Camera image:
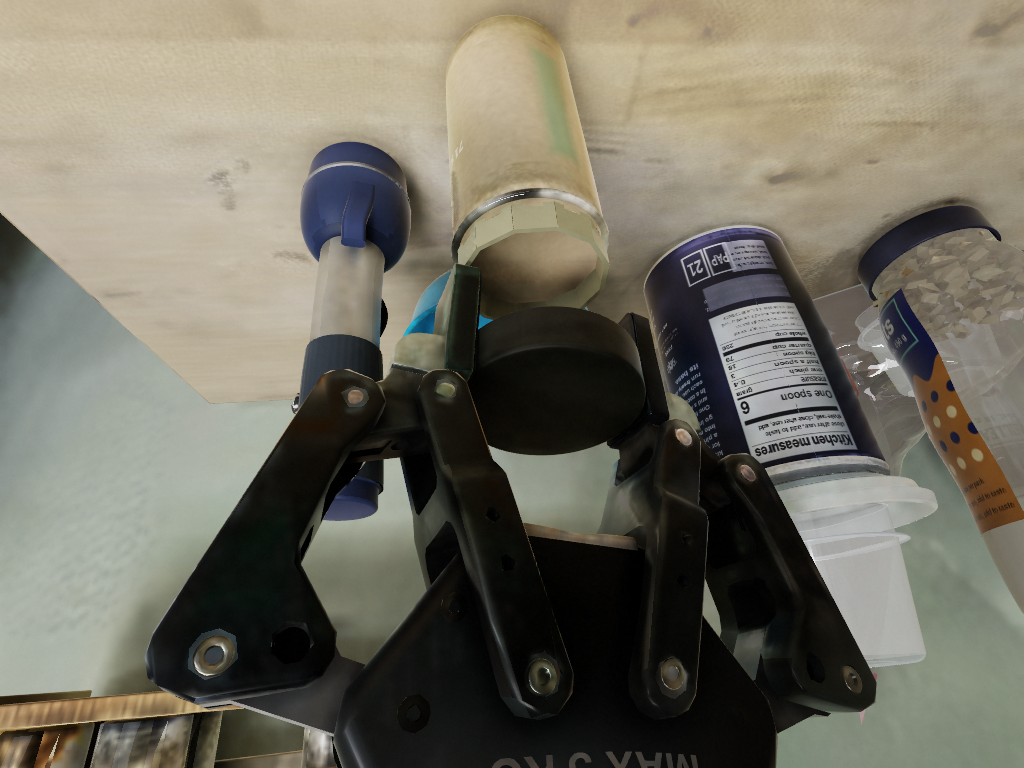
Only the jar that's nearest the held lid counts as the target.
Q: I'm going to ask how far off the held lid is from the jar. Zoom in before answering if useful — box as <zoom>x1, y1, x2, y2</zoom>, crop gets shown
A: <zoom>350, 140, 690, 480</zoom>
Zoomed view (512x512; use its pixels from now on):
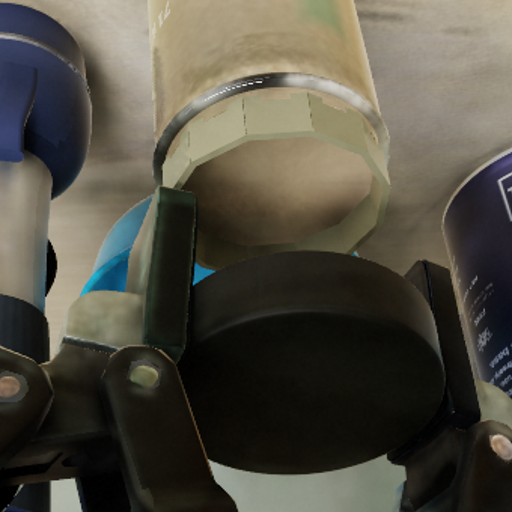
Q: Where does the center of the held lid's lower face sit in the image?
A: (296, 347)
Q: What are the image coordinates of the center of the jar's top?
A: (276, 214)
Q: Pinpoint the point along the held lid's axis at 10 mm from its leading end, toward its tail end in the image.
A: (299, 391)
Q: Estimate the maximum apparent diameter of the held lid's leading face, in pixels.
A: 275 px
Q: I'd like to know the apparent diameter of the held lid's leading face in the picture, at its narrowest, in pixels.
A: 175 px
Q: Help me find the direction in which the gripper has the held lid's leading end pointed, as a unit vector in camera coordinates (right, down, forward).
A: [-0.01, -0.79, 0.62]
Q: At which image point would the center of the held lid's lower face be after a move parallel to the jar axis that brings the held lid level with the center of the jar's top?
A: (282, 229)
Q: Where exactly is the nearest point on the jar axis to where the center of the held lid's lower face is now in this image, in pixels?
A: (291, 334)
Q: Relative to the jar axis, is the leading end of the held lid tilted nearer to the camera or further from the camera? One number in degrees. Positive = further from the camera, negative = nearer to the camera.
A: +10
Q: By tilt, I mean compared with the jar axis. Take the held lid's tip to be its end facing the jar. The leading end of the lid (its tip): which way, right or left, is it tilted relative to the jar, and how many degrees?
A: Right, 2°
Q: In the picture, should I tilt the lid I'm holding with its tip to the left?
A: Yes
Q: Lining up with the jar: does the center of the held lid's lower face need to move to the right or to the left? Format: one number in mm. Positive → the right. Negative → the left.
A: -0.7
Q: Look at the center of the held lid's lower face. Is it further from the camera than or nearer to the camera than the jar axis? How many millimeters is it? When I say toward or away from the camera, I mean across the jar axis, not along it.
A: further, 5.1 mm
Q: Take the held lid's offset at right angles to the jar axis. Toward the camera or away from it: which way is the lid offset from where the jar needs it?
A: Away
